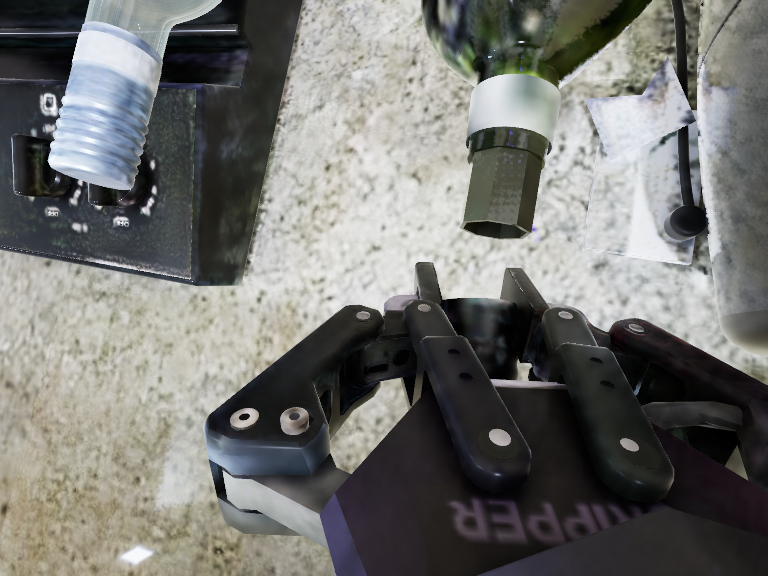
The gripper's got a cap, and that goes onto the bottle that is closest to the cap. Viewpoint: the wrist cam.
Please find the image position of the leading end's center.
(473, 305)

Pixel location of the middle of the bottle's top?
(494, 230)

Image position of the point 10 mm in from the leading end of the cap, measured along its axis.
(473, 331)

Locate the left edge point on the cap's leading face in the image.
(432, 304)

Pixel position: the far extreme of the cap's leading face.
(473, 311)

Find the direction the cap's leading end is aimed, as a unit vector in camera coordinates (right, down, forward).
[0.04, -0.98, 0.20]

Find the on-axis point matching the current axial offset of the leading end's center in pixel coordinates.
(481, 304)

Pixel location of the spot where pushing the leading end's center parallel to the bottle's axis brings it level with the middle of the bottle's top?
(485, 235)

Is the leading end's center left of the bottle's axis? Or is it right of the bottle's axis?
Left

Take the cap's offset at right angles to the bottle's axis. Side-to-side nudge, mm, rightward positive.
2.8 mm

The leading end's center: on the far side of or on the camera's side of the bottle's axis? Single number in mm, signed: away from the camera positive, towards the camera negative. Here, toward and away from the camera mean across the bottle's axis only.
8.2

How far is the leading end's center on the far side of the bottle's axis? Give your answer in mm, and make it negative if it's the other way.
8.2

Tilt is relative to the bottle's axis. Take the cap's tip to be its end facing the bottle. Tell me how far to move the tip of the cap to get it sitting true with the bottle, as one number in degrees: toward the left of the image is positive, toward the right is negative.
-9°

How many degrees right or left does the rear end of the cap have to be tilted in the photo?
9° left.

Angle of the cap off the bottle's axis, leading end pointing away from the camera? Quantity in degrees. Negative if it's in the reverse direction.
5

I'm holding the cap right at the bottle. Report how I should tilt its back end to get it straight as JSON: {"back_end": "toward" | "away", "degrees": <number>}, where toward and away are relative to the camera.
{"back_end": "away", "degrees": 5}
